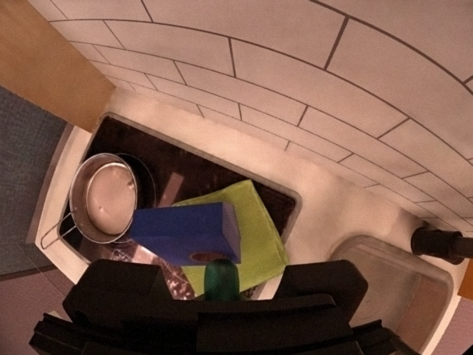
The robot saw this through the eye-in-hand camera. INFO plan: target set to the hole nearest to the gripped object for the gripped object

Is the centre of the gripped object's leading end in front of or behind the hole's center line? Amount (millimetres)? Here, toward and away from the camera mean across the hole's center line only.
Can't tell exactly from this view: probably between 7.0 mm in front and 6.0 mm behind. A closer look or another angle would help.
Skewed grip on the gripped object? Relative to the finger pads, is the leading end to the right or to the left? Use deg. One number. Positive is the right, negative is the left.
0
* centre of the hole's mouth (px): x=208, y=257
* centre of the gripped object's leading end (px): x=221, y=258
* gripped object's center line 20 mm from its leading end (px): x=221, y=283
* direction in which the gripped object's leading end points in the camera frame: [-0.02, -0.81, 0.59]
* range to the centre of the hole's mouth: 17.7 cm
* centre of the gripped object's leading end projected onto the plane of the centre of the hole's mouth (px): x=221, y=257
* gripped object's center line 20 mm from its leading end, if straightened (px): x=221, y=283
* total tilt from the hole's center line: 1 degree
